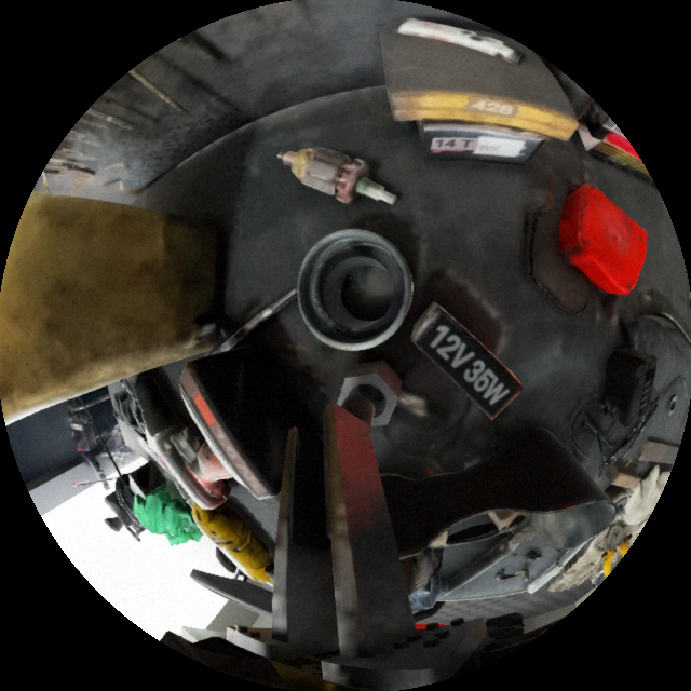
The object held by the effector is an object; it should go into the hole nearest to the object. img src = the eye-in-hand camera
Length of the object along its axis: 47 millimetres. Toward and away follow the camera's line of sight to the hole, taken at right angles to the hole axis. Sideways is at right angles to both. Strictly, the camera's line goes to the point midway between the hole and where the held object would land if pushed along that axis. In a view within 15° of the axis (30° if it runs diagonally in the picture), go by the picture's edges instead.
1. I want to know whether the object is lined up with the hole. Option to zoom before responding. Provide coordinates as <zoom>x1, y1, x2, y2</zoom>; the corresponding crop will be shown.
<zoom>310, 340, 420, 450</zoom>
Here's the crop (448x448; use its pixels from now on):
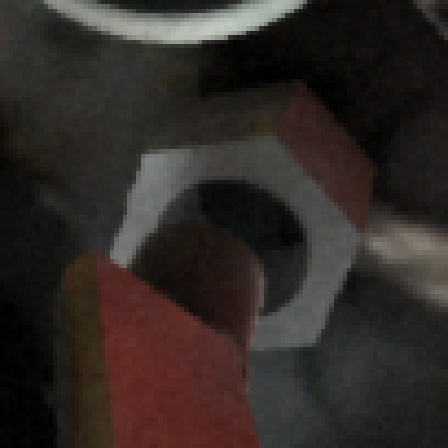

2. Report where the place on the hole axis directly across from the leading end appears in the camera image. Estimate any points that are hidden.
(216,280)

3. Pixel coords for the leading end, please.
(197,280)

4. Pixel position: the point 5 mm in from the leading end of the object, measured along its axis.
(190,298)

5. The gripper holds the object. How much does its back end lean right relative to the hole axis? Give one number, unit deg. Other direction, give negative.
4.3

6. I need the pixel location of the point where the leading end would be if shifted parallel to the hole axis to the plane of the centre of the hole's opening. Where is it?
(212,252)

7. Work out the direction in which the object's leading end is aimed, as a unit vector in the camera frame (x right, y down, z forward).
[0.24, -0.27, 0.93]

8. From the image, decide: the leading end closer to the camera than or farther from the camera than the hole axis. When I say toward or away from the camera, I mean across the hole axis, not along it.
farther

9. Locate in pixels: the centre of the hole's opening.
(230,251)

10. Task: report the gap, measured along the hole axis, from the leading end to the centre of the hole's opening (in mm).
10
